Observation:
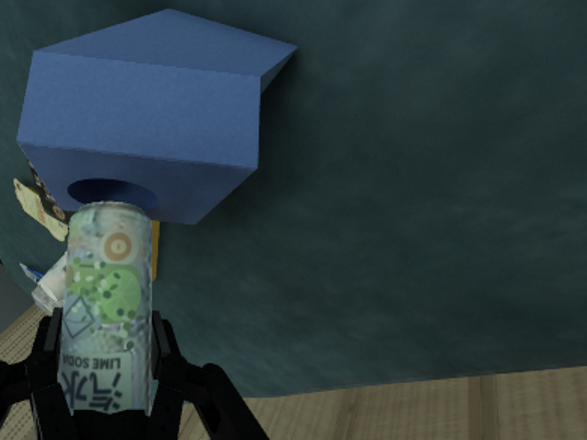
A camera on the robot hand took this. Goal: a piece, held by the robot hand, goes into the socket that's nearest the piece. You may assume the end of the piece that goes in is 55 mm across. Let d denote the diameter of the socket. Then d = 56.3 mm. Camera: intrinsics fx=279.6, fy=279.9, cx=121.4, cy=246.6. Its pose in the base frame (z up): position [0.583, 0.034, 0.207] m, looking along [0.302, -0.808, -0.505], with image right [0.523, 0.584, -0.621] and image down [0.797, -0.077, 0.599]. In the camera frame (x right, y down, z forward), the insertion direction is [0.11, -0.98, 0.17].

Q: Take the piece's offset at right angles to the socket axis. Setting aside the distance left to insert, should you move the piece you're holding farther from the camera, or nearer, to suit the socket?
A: Nearer
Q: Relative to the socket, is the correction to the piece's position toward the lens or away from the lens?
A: Toward the lens
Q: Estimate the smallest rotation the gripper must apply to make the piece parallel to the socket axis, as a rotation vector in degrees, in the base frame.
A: [3, -3, -3]
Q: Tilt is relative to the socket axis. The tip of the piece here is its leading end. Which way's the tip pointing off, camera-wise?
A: Away from the camera.
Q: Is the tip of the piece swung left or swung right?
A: It's swung left.
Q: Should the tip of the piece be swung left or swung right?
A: It should be swung right.
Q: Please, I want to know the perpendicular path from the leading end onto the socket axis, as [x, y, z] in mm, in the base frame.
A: [-6.9, 14.4, 6.3]
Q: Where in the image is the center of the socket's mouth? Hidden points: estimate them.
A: (113, 197)
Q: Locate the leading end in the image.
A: (111, 212)
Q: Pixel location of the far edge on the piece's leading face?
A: (110, 221)
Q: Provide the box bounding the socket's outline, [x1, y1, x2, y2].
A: [67, 178, 158, 211]
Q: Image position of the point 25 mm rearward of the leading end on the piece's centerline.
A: (110, 248)
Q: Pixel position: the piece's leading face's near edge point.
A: (113, 200)
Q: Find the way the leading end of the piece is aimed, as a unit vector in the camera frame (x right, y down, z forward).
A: [0.03, -0.98, 0.21]
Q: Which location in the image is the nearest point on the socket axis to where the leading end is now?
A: (112, 204)
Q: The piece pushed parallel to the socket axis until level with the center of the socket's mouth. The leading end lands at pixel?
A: (112, 206)
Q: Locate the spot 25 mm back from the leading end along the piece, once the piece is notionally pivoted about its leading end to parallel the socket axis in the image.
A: (107, 248)
